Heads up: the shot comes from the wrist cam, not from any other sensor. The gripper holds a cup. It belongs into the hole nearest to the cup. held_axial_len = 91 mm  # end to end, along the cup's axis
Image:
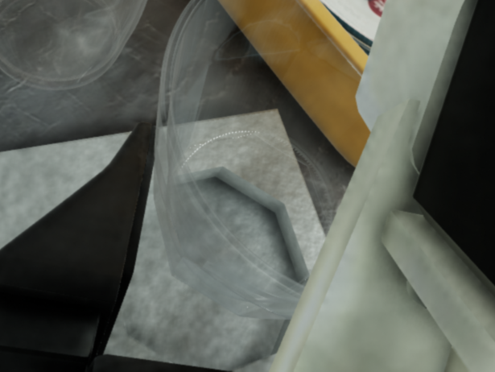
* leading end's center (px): (245, 216)
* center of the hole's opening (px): (213, 262)
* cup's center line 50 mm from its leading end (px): (295, 167)
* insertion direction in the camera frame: [-0.33, 0.54, 0.78]
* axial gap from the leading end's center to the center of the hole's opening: 10.4 mm
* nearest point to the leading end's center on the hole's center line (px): (222, 253)
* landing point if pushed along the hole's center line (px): (236, 225)

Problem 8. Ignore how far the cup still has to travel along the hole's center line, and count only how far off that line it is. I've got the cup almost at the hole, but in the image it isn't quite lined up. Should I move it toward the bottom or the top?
bottom

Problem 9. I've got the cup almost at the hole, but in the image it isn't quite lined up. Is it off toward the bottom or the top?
top

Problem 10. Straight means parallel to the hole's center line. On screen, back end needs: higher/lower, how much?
Higher, 4°

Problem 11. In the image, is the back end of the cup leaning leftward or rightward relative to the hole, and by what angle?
Leftward, 2°

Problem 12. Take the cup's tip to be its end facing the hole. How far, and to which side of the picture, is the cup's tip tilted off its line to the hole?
2° to the right
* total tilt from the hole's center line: 5°
